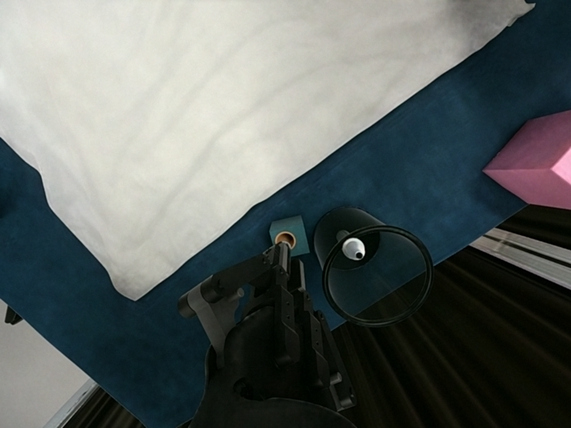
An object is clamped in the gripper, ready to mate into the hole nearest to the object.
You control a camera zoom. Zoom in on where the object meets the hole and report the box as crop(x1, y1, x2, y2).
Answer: crop(230, 200, 330, 300)
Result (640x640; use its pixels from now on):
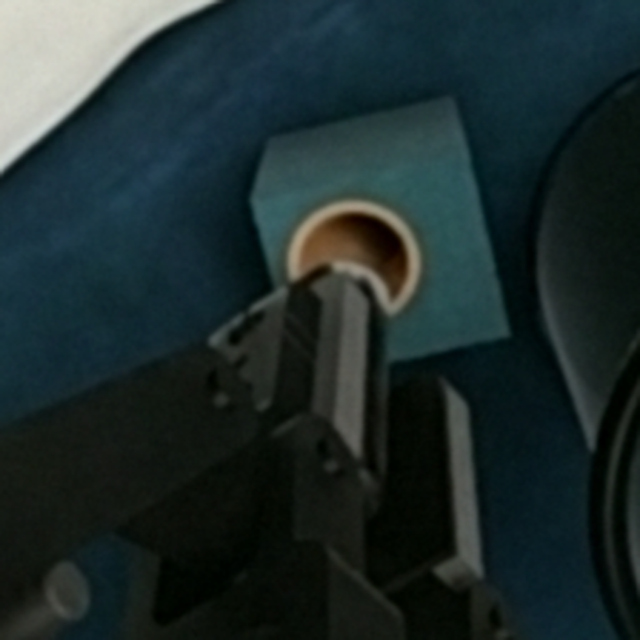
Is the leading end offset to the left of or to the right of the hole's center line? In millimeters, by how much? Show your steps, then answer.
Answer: Leading end at (340, 302), hole at (353, 264)
Gap along the axis ≈ 4.7 mm
Pushed straight in, it lands at (341, 292)
Its miss has a component of 11.3 px to the left
Scale that way ≈ 6.08 px/mm
Offset = 11.3 / 6.08 = 1.9 mm
Answer: Left, 1.9 mm
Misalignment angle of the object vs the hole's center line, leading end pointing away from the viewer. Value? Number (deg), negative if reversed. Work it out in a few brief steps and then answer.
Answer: Leading end at (340, 302)
10 mm back along its center line: (338, 340)
If it were straight, that would be at (339, 326)
The difference has a component of 14.8 px away from the viewer
At about 6.08 px/mm, that's 14.8 / 6.08 = 2.4 mm
Its back end leans asin(2.4 / 10) = 14° that way, so its leading end points toward the viewer
Answer: -14
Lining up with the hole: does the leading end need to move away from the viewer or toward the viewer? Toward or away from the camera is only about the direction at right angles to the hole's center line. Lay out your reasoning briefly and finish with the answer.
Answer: Leading end at (340, 302), hole at (353, 264)
Gap along the axis ≈ 4.7 mm
Pushed straight in, it lands at (341, 292)
Its miss has a component of 28.5 px away from the viewer
Scale that way ≈ 5.77 px/mm
Offset = 28.5 / 5.77 = 4.9 mm
Answer: Toward
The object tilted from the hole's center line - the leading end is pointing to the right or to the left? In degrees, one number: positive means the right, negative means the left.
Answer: 0
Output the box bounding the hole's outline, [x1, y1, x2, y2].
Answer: [298, 211, 409, 316]
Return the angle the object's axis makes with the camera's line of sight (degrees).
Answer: 35°
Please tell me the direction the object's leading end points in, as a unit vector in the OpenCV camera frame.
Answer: [0.03, -0.44, 0.90]
